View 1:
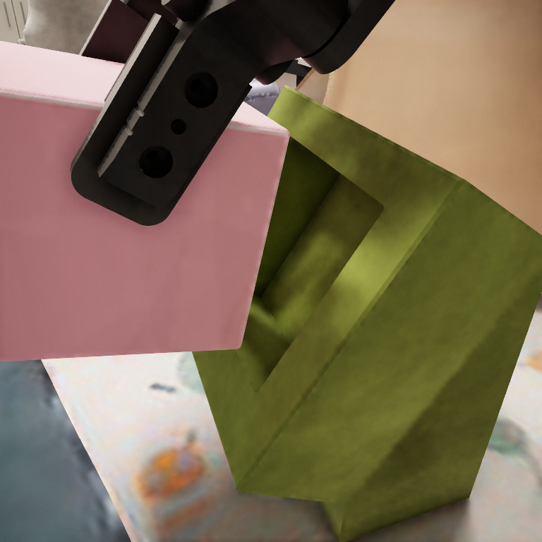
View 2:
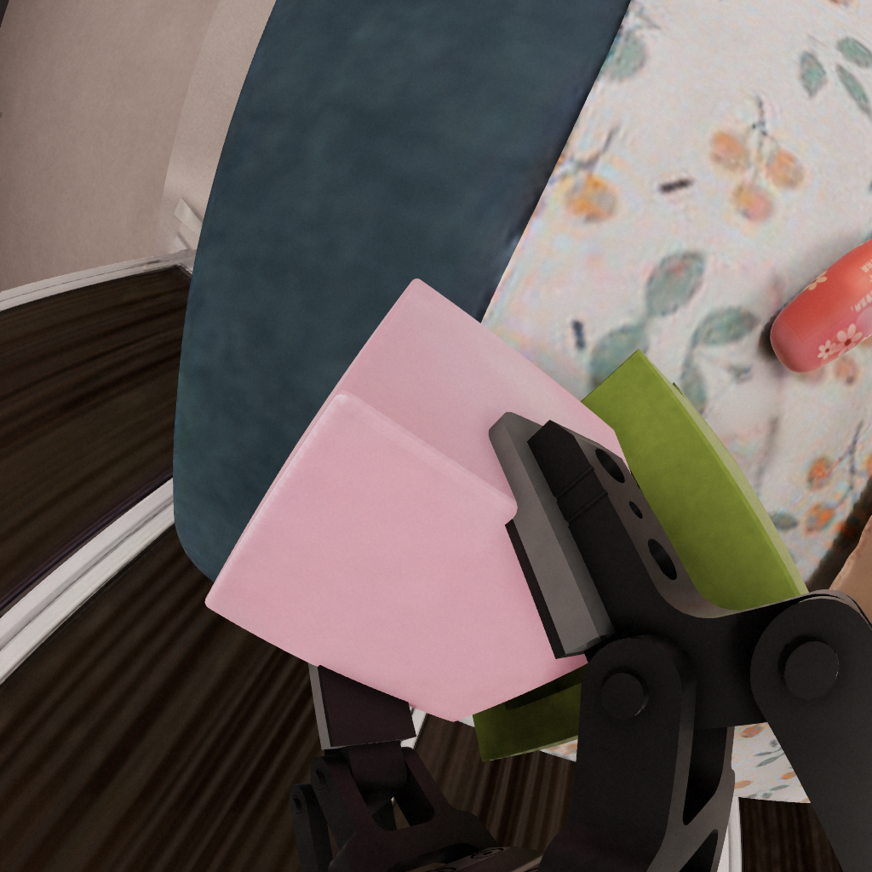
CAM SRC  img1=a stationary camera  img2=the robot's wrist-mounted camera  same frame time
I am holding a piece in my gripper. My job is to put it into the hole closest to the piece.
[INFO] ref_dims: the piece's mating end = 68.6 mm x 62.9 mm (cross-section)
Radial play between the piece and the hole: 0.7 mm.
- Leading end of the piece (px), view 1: (224, 202)
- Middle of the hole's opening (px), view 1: (272, 248)
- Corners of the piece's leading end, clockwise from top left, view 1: (209, 77), (293, 131), (242, 350), (183, 244)
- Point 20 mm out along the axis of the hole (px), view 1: (221, 225)
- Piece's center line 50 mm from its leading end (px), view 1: (48, 191)
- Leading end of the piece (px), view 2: (542, 578)
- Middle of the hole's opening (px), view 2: (563, 579)
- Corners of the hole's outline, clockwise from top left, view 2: (467, 548), (611, 435), (704, 620), (506, 711)
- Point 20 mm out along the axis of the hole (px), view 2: (521, 571)
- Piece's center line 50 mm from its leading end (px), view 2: (379, 483)
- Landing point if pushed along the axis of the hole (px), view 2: (583, 586)
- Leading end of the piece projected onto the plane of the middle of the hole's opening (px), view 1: (275, 227)
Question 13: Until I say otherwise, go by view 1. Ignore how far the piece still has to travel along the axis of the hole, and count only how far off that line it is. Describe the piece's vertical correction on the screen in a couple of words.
Move it down
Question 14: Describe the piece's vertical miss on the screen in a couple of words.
Too far up
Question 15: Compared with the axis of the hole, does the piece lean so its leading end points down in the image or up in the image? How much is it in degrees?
Up, 20°
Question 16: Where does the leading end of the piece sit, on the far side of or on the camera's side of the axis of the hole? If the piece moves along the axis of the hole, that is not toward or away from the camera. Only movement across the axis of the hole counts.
Far side
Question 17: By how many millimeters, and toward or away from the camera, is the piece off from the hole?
4.4 mm away from the camera.
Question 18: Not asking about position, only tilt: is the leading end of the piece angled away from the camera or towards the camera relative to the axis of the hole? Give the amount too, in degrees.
Towards, 2°
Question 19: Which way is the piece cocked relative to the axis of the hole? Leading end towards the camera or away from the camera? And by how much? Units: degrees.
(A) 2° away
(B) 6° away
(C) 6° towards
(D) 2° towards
D
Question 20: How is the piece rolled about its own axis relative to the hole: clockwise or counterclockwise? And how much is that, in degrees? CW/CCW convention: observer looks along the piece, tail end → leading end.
Counterclockwise, 1°
